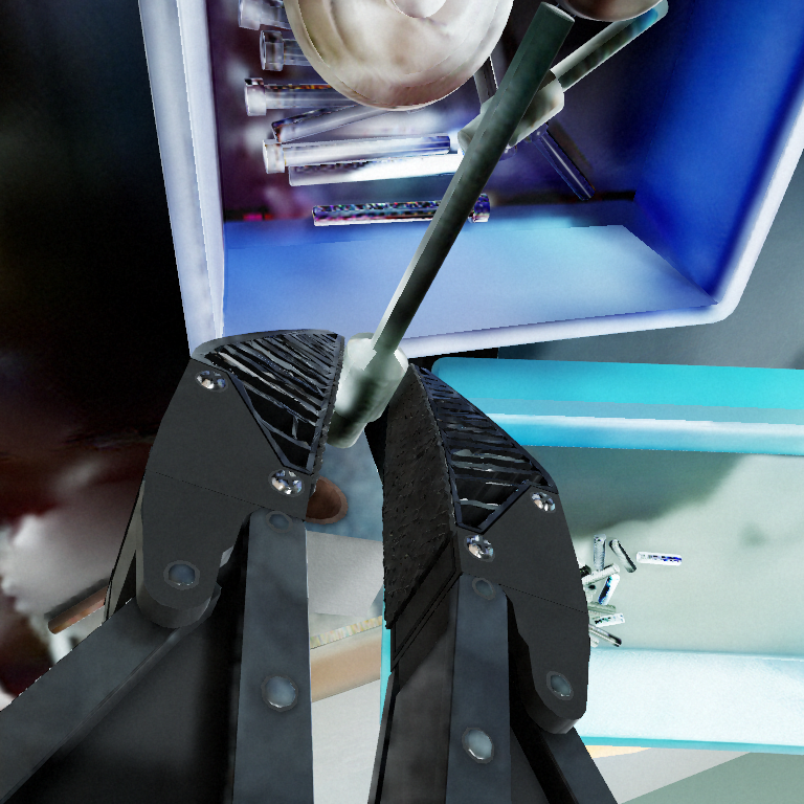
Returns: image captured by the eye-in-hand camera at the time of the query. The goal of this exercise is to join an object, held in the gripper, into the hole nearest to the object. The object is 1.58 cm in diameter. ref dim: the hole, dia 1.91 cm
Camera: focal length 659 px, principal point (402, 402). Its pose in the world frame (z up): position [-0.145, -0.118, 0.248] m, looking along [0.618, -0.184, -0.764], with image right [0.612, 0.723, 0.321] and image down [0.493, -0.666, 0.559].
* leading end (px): (337, 432)
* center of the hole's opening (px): (309, 495)
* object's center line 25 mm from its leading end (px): (370, 369)
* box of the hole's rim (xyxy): [276, 473, 341, 519]
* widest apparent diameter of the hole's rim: 68 px
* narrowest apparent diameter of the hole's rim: 40 px
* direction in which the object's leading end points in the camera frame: [-0.39, 0.65, 0.65]
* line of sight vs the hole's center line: 54.2°
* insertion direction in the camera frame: [-0.40, 0.81, 0.42]
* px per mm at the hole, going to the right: 3.6
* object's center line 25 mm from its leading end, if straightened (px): (372, 355)
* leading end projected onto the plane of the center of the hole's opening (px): (311, 488)
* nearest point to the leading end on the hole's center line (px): (335, 438)
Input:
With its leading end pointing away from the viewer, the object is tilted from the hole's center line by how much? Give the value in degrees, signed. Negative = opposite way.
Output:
15.7
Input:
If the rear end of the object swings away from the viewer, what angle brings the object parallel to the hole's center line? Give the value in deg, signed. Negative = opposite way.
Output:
15.7
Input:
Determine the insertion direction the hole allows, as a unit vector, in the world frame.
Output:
[0.42, -0.91, 0.00]
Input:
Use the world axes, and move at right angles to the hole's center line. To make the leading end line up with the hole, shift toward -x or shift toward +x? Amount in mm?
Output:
1 mm -x
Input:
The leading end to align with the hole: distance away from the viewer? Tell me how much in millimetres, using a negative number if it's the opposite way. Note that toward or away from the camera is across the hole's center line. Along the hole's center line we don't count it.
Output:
-3
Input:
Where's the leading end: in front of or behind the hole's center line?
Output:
behind
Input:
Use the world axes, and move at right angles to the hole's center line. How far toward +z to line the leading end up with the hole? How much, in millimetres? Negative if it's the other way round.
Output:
3
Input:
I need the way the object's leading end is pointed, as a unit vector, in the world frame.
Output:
[0.49, -0.84, -0.26]
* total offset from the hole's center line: 3 mm
